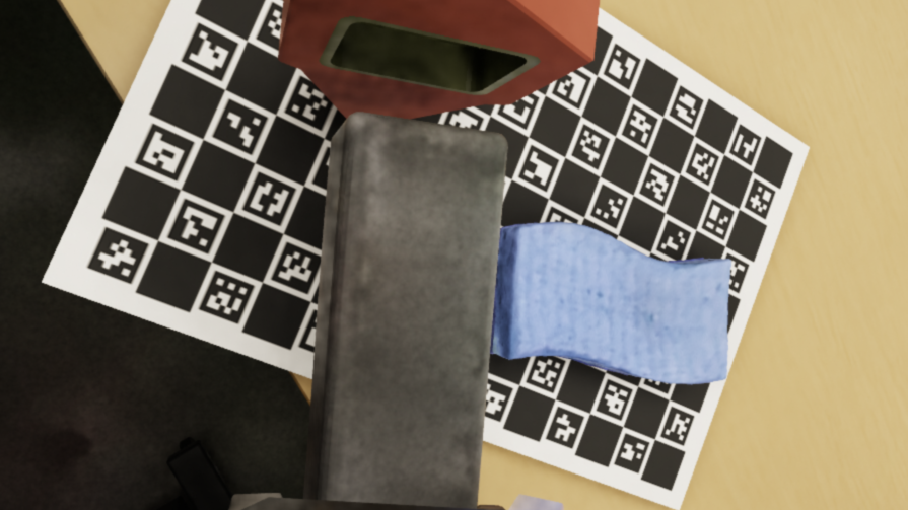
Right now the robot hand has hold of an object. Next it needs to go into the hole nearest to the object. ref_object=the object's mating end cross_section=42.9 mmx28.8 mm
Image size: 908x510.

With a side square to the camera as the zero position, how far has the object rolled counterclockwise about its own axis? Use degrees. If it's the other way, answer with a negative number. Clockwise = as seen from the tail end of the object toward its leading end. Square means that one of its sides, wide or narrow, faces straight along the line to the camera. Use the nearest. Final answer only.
-15.6
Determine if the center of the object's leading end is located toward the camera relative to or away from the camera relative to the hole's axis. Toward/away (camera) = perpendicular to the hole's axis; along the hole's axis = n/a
Away
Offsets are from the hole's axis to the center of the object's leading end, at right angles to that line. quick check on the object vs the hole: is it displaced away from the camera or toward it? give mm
away from the camera, 5 mm
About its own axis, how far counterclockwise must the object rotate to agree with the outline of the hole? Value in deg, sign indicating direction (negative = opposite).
-1.6
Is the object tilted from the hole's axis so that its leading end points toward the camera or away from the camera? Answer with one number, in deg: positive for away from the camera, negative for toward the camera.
0.2
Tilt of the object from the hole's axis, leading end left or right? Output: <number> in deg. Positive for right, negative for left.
-0.7
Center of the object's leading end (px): [416, 131]
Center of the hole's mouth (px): [423, 62]
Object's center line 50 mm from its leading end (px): [400, 316]
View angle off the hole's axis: 69.7 deg
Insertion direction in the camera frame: [0.10, -1.00, -0.01]
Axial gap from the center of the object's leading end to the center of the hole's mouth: 17 mm
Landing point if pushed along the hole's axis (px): [422, 69]
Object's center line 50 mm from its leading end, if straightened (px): [398, 316]
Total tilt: 0.7 deg
